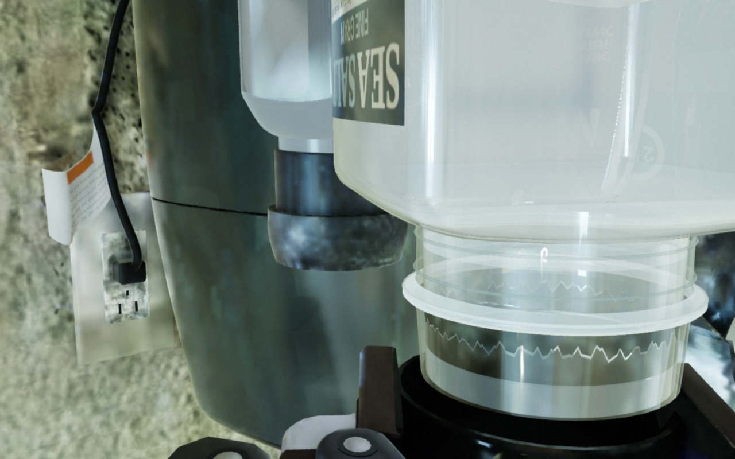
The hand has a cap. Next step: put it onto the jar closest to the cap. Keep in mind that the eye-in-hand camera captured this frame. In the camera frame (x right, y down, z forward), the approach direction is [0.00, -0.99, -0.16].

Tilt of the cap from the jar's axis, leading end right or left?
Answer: right
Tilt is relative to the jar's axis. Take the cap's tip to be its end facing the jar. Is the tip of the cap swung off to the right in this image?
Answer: Yes.
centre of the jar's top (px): [546, 371]
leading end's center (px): [533, 388]
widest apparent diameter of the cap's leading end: 295 px
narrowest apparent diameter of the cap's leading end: 99 px
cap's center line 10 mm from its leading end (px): [528, 437]
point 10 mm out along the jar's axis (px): [544, 420]
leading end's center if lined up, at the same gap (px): [545, 387]
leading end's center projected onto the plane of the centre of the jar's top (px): [533, 372]
